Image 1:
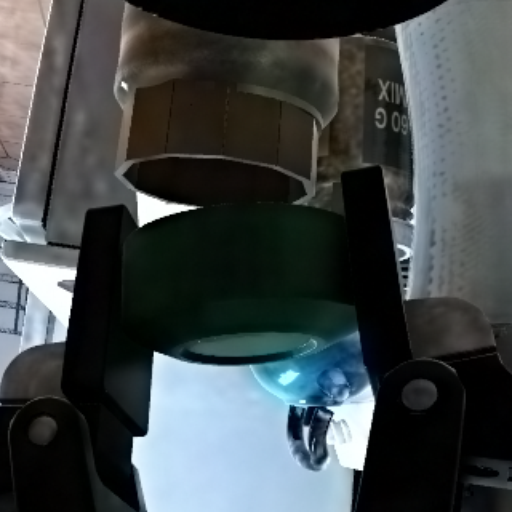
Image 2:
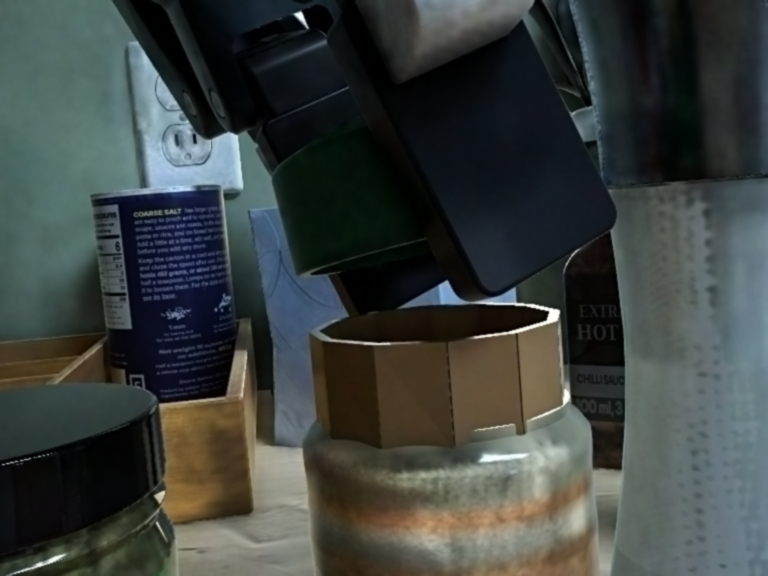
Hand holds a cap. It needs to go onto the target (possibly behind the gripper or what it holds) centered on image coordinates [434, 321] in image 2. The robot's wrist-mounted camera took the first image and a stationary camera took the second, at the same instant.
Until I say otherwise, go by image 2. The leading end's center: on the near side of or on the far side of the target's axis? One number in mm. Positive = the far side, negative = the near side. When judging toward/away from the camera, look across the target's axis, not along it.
5.7

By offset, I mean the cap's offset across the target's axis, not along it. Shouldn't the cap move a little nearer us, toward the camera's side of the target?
Yes

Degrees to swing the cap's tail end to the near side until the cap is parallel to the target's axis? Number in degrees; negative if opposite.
7

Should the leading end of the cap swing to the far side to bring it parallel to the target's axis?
yes

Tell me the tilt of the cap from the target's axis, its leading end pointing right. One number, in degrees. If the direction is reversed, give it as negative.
9

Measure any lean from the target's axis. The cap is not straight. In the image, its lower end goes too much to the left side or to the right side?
right
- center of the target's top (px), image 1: [214, 185]
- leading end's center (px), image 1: [241, 246]
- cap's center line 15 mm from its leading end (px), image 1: [246, 330]
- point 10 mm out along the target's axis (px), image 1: [209, 241]
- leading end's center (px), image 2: [432, 245]
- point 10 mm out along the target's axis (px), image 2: [428, 250]
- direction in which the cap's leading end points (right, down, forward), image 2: [0.23, 0.97, -0.02]
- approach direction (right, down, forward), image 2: [0.08, 0.99, 0.11]
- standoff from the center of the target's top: 10.2 mm
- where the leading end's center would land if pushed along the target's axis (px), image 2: [437, 315]
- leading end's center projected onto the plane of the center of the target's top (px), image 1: [246, 190]
